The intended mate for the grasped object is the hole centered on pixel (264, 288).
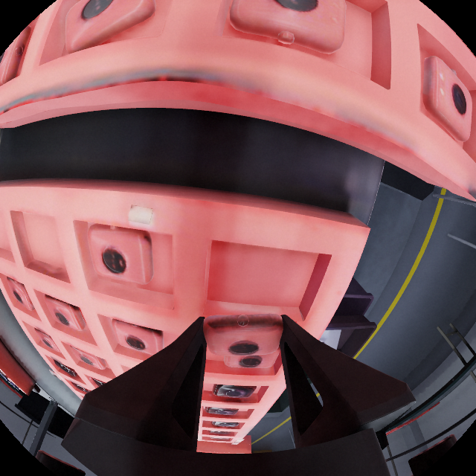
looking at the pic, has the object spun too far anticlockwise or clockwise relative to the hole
anticlockwise

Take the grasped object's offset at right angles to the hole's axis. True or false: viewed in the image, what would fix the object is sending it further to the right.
True

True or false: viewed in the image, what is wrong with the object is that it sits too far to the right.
False

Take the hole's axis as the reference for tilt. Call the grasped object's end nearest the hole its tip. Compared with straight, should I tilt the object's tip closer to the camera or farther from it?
Farther from the camera.

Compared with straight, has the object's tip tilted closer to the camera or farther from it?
Closer to the camera.

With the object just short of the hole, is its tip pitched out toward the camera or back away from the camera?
Out toward the camera

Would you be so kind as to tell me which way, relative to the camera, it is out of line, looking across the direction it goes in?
Away from the camera

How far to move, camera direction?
23.4 mm toward the camera.

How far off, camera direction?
23.4 mm too far from the camera.
